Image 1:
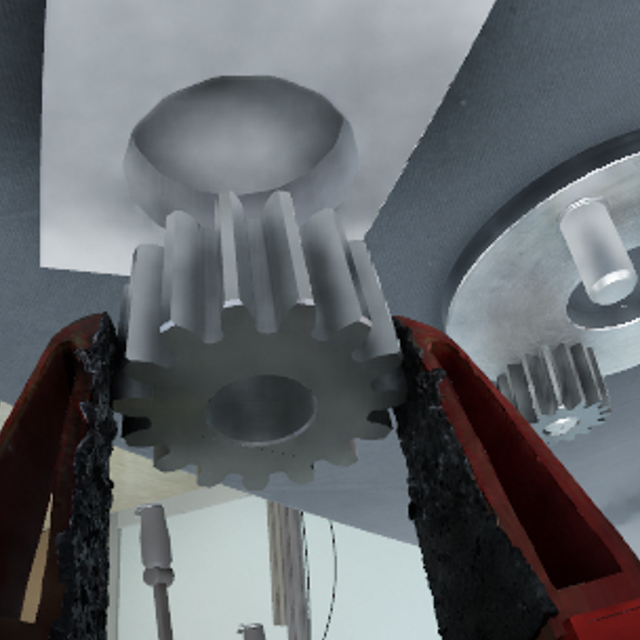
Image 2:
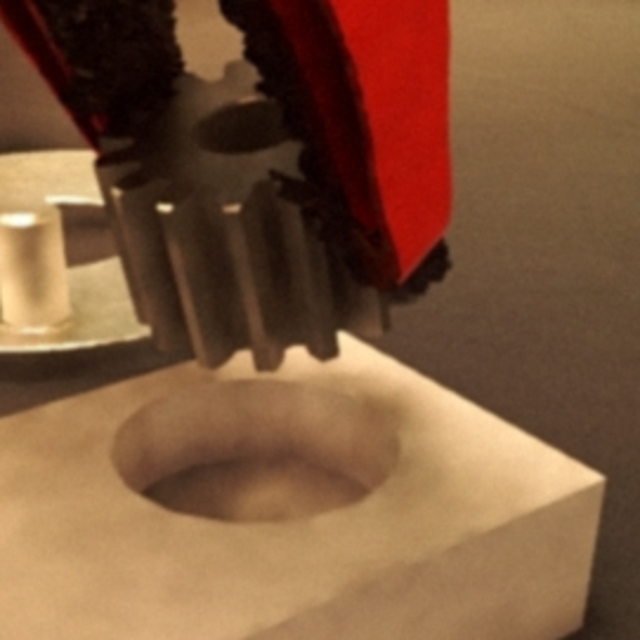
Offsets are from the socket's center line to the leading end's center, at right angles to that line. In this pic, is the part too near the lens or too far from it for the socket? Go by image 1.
Too far
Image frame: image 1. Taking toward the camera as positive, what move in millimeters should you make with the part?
6 mm
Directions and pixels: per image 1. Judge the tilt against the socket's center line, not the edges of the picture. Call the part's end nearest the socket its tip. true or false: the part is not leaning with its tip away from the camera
false
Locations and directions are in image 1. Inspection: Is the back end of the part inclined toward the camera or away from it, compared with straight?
The back end is inclined 14° toward the camera.
